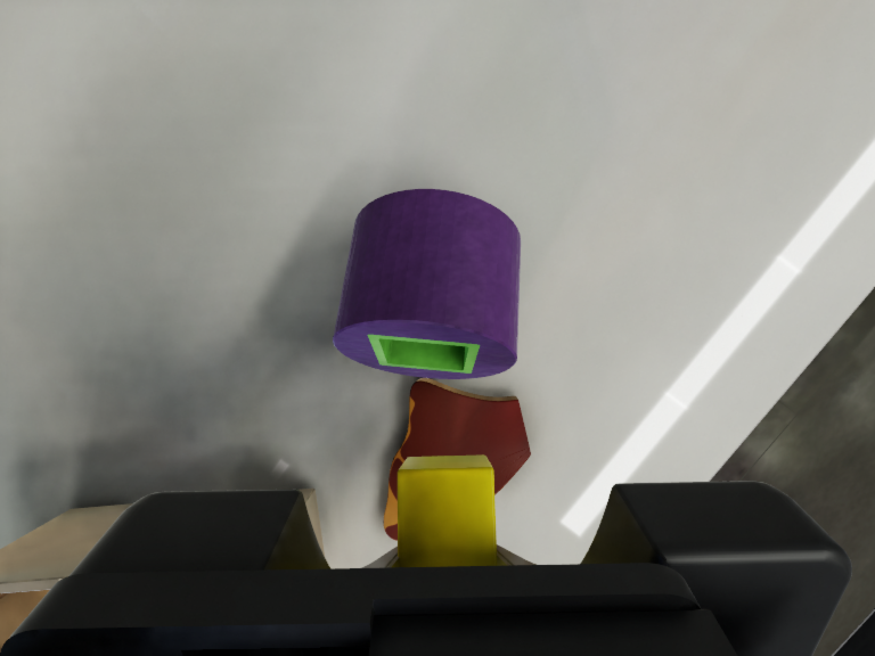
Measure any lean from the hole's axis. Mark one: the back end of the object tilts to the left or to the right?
right
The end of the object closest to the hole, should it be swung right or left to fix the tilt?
It should be swung right.
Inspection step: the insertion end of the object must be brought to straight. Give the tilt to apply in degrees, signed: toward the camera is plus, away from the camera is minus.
-12°
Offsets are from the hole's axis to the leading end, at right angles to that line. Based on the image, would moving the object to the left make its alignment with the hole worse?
No
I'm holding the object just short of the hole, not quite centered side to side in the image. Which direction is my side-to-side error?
Rightward.
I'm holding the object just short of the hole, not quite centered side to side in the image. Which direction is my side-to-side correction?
Leftward.
